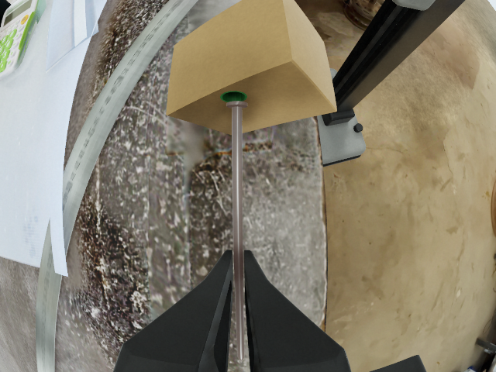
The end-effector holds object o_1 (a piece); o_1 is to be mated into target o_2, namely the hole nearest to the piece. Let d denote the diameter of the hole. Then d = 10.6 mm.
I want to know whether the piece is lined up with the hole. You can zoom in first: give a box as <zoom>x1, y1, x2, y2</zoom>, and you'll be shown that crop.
<zoom>170, 60, 290, 180</zoom>
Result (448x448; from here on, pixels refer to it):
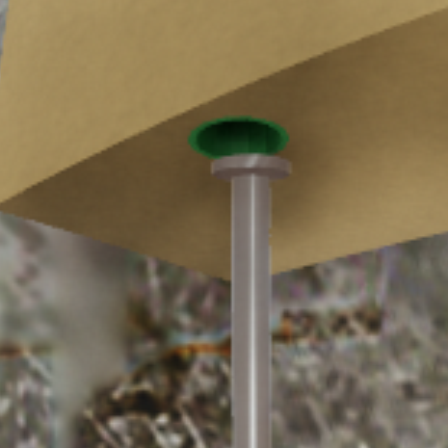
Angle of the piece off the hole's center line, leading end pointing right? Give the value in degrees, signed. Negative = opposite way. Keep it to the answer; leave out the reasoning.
1
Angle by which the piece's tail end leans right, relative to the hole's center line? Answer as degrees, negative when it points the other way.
-1
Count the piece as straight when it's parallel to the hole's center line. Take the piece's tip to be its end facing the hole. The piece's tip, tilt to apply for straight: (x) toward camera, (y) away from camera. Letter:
y
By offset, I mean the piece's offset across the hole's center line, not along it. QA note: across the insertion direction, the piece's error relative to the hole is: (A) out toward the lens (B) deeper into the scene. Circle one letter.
B
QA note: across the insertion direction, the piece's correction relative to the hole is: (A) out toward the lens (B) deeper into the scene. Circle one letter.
A
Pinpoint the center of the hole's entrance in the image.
[238, 139]
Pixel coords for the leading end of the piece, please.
[251, 155]
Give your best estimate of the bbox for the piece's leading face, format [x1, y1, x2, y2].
[211, 146, 290, 163]
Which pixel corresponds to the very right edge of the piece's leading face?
[290, 155]
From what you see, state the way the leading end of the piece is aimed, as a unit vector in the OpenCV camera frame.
[0.00, -0.99, -0.14]
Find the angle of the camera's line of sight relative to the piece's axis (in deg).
77 degrees
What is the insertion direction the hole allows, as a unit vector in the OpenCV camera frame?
[-0.03, -1.00, 0.08]
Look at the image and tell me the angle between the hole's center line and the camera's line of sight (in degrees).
63 degrees
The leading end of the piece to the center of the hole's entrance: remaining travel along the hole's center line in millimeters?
1.2 mm
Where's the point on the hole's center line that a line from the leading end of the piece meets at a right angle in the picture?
[238, 148]
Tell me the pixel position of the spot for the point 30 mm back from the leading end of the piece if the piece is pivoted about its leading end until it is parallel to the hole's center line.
[255, 394]
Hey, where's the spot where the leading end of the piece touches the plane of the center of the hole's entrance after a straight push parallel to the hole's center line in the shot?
[250, 146]
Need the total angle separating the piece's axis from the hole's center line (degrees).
13 degrees
